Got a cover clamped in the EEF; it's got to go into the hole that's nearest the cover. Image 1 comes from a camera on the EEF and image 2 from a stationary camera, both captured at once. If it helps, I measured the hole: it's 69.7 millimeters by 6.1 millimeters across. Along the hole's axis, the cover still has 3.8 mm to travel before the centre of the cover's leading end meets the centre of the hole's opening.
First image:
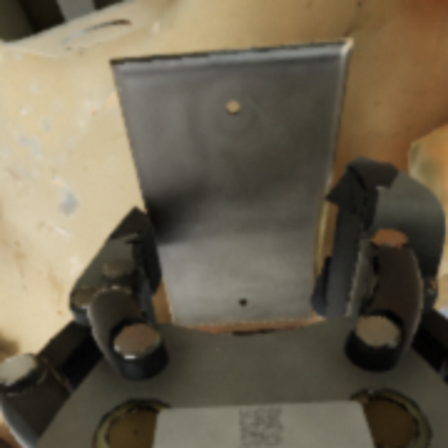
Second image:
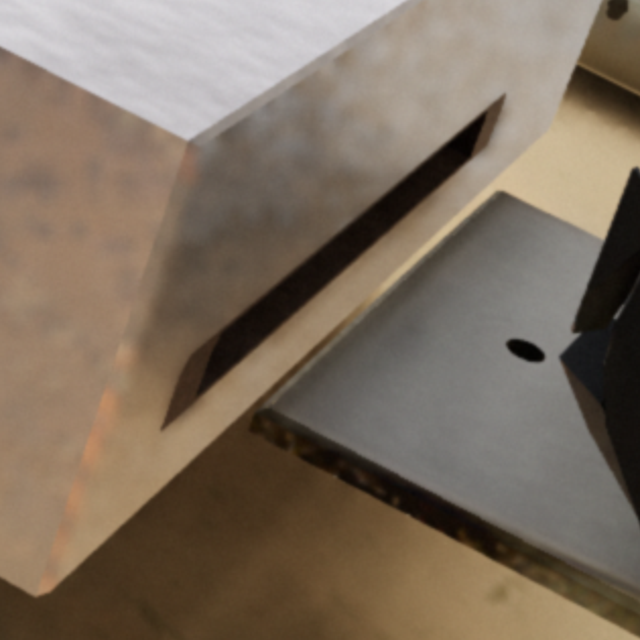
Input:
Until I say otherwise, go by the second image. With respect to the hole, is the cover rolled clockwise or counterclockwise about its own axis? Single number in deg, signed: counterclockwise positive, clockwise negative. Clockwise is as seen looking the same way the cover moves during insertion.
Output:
-1
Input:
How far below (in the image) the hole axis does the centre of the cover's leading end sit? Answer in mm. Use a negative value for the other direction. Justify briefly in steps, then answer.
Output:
Leading end at (387, 291), hole at (361, 234)
Gap along the axis ≈ 3.8 mm
Pushed straight in, it lands at (353, 274)
Its miss has a component of 39.5 px toward the bottom of the picture
Scale that way ≈ 10.42 px/mm
Offset = 39.5 / 10.42 = 3.8 mm
So: 3.8
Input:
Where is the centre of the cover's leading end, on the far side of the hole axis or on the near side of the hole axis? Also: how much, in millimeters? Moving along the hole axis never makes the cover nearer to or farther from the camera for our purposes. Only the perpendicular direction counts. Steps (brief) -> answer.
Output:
The second image: leading end at (387, 291), hole at (361, 234)
The first image: leading end at (243, 322), hole at (249, 335)
Let g be the gap along the axis, d the offset away from the second image's camera, and s the offset downward in the second image
s ≈ 3.8 mm
In the second image it looks 4.7 mm out along the axis: 0.98 g + 0.21 d = 4.7
In the first image it looks -2.8 mm across the axis (right is positive): -0.92 d + 0.4 s = -2.8
Solving: g = 3.8 mm, d = 4.7 mm
So: far side, 4.7 mm
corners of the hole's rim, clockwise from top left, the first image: (176, 336), (321, 325), (324, 335), (176, 346)
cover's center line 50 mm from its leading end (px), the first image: (240, 234)
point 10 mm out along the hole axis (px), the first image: (249, 321)
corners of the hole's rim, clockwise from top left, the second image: (216, 336), (489, 108), (470, 157), (195, 398)
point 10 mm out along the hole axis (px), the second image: (454, 280)
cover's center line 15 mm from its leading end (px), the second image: (525, 362)
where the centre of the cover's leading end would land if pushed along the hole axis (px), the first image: (243, 327)
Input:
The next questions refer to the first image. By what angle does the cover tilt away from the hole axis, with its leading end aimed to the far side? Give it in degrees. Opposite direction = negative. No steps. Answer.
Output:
0
